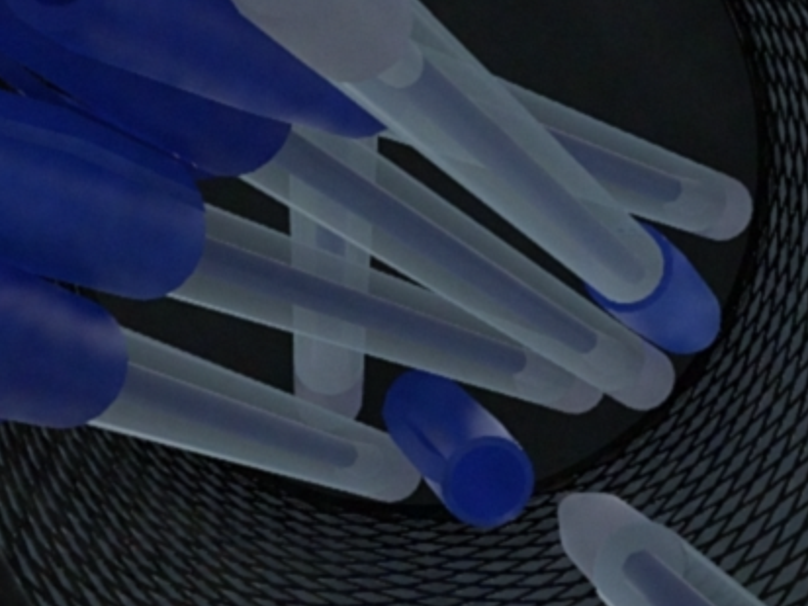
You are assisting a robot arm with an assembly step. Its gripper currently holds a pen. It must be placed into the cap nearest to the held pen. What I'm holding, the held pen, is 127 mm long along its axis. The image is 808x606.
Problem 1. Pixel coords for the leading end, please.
[558, 495]
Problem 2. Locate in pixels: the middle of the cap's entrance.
[488, 482]
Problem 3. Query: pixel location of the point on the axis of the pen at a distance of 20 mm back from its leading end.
[622, 552]
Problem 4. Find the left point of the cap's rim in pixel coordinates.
[449, 484]
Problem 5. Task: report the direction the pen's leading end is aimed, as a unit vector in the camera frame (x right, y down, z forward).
[-0.31, -0.21, 0.93]
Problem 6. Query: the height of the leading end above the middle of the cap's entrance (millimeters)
26.3 mm
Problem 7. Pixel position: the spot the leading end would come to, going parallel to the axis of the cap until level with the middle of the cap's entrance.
[497, 429]
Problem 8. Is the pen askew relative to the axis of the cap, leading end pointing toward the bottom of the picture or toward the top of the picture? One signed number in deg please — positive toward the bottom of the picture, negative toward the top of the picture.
1.3
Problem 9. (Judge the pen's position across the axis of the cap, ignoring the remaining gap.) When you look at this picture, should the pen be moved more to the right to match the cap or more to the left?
left
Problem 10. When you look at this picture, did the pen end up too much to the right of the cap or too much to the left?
right
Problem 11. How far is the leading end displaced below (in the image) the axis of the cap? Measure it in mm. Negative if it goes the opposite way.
-5.3
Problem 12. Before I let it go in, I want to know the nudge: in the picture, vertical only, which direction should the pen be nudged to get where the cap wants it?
Down
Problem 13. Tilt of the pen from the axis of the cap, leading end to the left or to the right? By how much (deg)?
Left, 1.4°
